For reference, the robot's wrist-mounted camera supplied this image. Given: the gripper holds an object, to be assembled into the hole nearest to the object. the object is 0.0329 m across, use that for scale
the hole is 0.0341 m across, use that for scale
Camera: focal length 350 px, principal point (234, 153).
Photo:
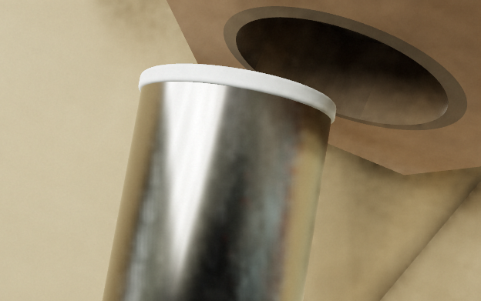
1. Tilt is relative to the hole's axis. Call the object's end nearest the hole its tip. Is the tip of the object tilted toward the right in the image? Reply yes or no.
no
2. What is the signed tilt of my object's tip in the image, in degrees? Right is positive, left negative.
-14°
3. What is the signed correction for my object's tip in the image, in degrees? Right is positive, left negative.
14°
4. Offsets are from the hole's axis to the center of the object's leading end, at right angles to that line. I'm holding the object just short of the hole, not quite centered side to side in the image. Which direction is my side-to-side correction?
Rightward.
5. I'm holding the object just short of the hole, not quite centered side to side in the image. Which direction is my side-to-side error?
Leftward.
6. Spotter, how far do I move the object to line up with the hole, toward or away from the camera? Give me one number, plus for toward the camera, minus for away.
+3.0 mm
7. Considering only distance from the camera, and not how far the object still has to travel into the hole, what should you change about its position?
Move it closer to the camera
